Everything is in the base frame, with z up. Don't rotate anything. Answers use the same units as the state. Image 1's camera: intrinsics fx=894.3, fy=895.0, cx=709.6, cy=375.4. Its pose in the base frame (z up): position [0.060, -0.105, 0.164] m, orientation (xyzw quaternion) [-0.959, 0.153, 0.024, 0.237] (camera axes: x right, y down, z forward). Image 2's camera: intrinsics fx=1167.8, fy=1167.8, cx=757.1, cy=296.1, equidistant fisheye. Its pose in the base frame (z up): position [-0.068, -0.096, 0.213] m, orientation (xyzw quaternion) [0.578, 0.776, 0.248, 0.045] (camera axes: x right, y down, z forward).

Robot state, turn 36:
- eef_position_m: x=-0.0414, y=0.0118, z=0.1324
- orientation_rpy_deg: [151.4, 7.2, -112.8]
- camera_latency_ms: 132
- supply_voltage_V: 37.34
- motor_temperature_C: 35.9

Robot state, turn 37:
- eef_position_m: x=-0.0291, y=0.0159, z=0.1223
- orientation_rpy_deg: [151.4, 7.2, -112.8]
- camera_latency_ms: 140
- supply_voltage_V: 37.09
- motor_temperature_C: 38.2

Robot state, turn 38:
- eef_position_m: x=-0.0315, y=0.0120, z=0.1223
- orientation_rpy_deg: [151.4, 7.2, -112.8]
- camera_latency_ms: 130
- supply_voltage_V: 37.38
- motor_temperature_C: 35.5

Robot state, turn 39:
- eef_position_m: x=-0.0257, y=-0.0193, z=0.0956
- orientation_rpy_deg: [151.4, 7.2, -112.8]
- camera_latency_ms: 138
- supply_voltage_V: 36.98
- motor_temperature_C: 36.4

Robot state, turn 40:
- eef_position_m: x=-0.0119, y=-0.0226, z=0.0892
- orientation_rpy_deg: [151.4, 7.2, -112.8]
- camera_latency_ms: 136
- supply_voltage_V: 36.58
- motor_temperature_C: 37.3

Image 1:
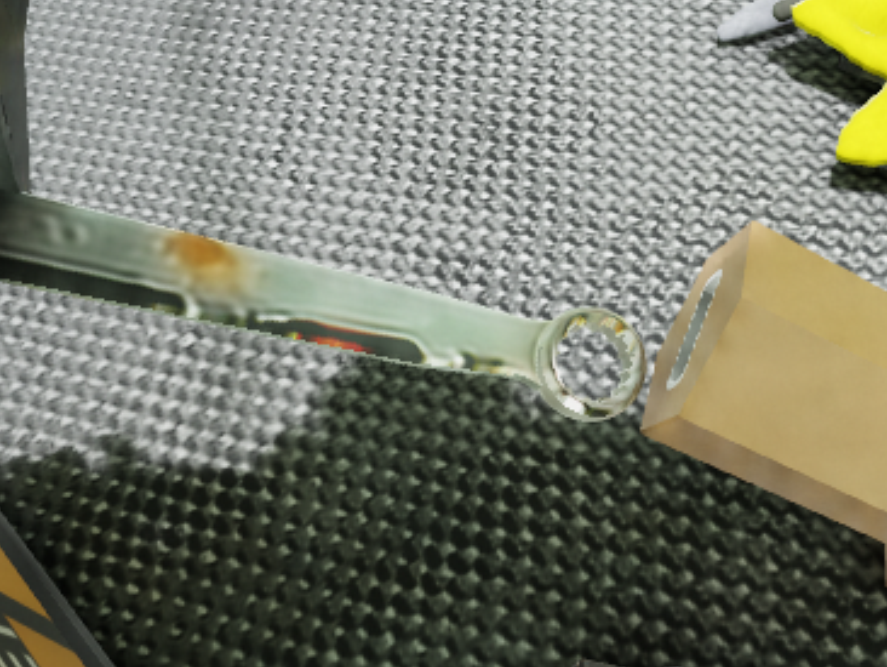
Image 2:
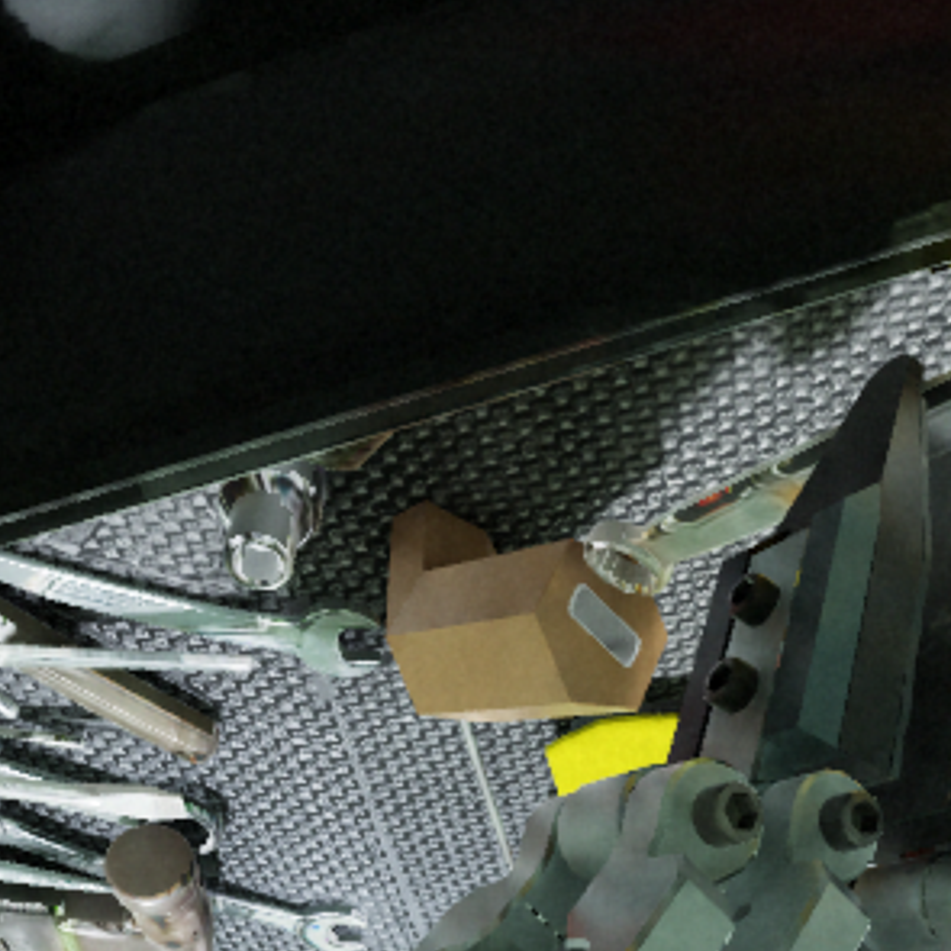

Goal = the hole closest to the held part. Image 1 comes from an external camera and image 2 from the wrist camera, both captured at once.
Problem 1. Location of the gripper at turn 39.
x=-0.0257, y=-0.0193, z=0.0956
